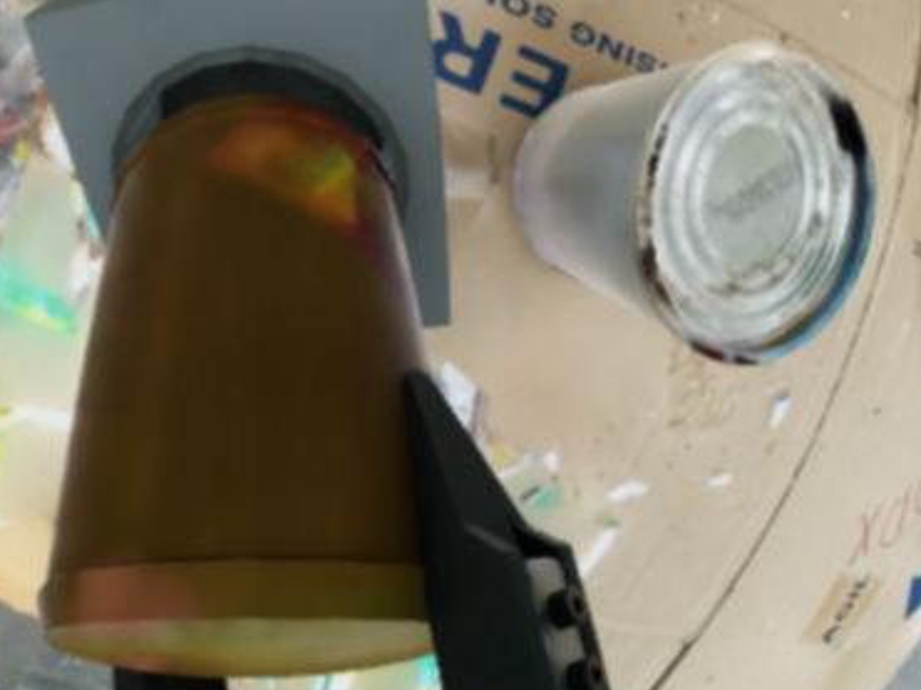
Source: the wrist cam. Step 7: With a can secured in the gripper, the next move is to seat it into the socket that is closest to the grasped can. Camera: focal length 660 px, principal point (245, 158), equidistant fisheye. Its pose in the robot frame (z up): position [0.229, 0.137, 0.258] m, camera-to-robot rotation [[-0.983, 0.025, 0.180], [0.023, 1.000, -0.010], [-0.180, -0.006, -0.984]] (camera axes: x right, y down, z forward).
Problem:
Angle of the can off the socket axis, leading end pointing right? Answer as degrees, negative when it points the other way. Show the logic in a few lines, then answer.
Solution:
Leading end at (255, 208)
50 mm back along its center line: (257, 377)
If it were straight, that would be at (224, 351)
The difference has a component of 38.2 px right
At about 5.08 px/mm, that's 38.2 / 5.08 = 7.5 mm
Its rear end leans asin(7.5 / 50) = 9° that way, so its leading end points left
Answer: -9

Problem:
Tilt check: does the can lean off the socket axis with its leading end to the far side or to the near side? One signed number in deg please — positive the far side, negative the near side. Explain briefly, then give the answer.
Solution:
Leading end at (255, 208)
50 mm back along its center line: (257, 377)
If it were straight, that would be at (224, 351)
The difference has a component of 22.1 px to the far side
At about 3.35 px/mm, that's 22.1 / 3.35 = 6.6 mm
Its rear end leans asin(6.6 / 50) = 8° that way, so its leading end points to the near side
Answer: -8

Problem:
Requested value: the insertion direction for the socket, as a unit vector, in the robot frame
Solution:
[0.02, -0.50, -0.87]

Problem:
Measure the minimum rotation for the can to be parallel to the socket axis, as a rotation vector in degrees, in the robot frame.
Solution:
[10, 6, -3]

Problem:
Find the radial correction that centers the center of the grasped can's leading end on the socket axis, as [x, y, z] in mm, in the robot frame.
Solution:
[0.1, -0.2, 0.1]

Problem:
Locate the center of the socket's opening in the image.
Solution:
(258, 191)

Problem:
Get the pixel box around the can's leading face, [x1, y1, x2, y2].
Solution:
[118, 92, 390, 296]

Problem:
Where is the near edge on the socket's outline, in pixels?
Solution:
(284, 62)

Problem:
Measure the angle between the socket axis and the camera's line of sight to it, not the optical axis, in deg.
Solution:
33

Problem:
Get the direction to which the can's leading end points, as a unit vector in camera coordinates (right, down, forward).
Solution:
[0.00, -0.62, 0.78]

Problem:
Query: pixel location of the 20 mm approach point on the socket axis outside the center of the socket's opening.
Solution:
(248, 236)

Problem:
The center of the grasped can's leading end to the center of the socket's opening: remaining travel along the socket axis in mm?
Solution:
7.9 mm

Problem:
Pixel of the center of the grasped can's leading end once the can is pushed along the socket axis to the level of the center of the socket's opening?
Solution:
(258, 191)
